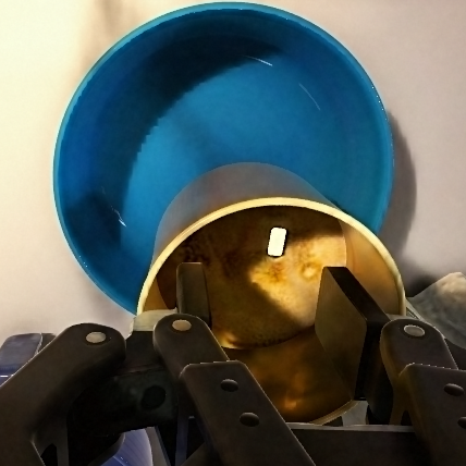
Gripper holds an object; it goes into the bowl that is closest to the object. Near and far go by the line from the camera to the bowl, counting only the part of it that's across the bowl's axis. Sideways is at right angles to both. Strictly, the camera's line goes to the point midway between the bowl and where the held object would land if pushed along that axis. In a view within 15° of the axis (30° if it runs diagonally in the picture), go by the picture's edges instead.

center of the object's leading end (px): (244,252)
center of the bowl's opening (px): (220,187)
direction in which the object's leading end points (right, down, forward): [0.04, -0.39, 0.92]
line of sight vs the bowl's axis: 15°

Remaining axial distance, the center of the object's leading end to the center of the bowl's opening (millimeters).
Can't tell exactly from nearly end-on: about 0 to 20 mm. A look from the side would help.
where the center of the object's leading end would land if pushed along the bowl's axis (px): (243,249)
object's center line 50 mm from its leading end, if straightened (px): (267,316)

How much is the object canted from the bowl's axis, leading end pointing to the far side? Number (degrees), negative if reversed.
-1

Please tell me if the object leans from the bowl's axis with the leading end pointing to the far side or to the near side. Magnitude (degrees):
near side, 1°

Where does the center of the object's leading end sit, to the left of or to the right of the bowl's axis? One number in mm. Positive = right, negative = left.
0.2

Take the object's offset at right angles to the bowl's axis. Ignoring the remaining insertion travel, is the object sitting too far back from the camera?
Yes.

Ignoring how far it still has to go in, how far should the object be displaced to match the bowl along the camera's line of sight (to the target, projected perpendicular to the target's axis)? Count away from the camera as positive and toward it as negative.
-24.5 mm
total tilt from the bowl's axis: 2°
